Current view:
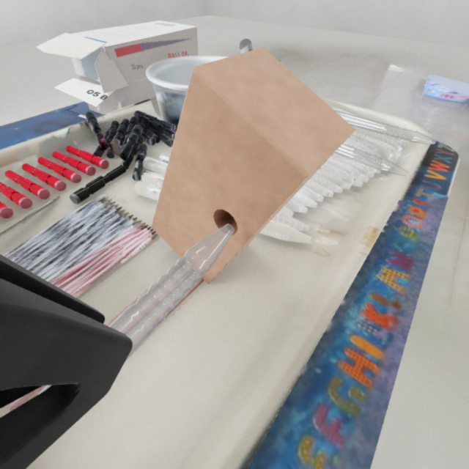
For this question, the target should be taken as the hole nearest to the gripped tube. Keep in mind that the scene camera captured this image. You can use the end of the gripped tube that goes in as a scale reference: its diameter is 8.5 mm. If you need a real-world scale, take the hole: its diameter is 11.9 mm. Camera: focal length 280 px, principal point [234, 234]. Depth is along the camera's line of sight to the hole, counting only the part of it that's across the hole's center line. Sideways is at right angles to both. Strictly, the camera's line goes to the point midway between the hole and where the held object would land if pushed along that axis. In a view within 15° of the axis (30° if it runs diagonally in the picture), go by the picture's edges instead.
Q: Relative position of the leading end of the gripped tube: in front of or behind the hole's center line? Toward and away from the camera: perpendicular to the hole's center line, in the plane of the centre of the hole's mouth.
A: in front
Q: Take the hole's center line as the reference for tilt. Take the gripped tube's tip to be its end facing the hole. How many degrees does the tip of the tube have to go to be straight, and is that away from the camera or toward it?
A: 4°, away from the camera
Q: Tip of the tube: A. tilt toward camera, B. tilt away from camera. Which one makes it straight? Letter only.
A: B
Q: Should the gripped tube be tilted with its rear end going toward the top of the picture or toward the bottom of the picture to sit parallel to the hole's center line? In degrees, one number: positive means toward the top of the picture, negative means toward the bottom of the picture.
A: 4
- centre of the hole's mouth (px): [225, 222]
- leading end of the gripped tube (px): [230, 227]
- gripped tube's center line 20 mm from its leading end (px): [193, 265]
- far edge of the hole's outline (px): [218, 228]
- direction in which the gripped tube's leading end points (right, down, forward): [0.58, -0.62, 0.53]
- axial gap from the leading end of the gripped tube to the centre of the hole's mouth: 5 mm
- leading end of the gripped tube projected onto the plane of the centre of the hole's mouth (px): [238, 220]
